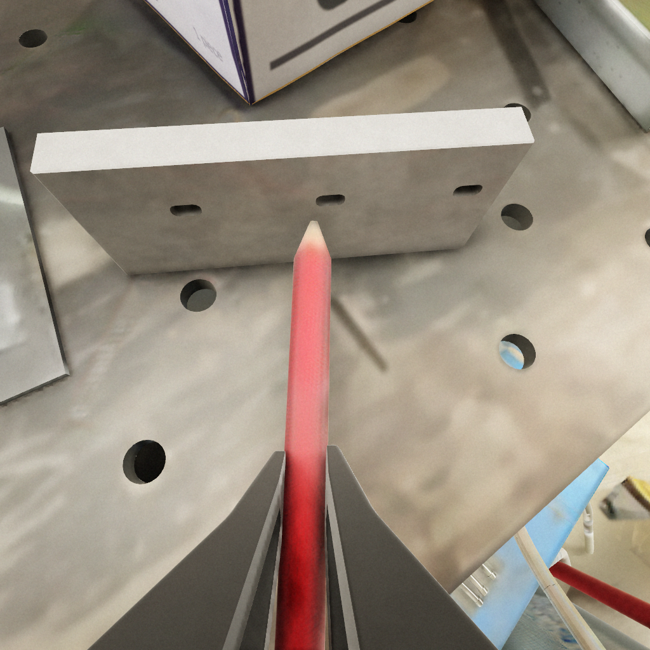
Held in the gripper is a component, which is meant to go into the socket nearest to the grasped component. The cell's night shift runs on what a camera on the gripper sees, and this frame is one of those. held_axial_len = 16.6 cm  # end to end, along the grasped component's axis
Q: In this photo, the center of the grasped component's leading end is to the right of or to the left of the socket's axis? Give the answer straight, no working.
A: Left
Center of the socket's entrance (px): x=330, y=200
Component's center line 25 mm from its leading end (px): x=311, y=286
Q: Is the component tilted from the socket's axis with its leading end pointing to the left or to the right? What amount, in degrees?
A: Right, 8 degrees
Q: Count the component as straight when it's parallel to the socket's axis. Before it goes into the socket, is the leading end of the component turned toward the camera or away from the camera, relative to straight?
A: toward
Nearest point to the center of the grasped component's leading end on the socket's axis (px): x=333, y=219
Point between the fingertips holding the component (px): x=305, y=465
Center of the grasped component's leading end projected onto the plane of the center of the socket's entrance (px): x=311, y=202
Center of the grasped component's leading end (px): x=313, y=221
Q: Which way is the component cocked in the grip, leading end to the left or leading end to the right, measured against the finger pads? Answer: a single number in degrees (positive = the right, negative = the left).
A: 0
